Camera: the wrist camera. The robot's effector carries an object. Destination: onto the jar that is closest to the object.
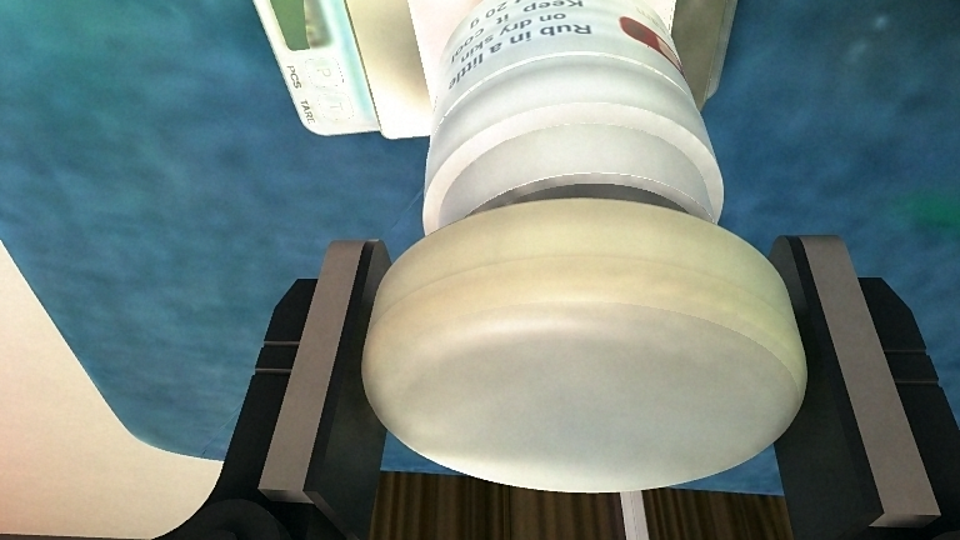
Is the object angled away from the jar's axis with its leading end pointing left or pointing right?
right
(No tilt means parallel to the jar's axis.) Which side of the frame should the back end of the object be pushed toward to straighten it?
Right
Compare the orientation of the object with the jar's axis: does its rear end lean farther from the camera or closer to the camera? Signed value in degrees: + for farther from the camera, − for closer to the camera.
0
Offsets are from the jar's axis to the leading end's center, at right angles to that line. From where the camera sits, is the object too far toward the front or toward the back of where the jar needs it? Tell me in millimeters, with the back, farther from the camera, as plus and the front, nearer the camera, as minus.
-4.9 mm
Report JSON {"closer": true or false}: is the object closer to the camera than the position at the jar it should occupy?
{"closer": true}
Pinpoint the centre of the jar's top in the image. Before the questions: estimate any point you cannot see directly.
(576, 275)
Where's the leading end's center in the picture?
(573, 334)
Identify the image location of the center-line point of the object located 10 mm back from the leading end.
(574, 400)
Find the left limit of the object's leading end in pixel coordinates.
(383, 339)
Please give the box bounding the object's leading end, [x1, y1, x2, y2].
[375, 195, 789, 418]
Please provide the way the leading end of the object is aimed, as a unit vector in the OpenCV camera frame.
[0.08, -0.80, 0.60]
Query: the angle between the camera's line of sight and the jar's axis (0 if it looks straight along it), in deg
53°
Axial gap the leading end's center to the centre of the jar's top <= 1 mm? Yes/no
no
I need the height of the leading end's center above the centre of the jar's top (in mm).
13.6 mm
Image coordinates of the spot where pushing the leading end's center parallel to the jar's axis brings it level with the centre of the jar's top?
(565, 257)
